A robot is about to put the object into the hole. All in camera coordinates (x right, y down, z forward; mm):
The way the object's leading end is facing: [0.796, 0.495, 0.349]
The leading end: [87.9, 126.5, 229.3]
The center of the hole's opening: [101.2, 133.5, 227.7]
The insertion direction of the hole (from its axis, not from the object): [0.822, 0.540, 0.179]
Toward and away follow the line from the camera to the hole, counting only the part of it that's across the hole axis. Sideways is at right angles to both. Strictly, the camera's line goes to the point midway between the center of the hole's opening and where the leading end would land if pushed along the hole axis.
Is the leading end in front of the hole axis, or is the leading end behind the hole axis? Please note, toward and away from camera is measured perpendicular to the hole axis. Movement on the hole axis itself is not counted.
Behind
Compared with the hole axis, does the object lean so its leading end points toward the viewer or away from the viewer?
Away
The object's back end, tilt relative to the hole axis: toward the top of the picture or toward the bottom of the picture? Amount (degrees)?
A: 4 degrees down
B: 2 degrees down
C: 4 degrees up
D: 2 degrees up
A
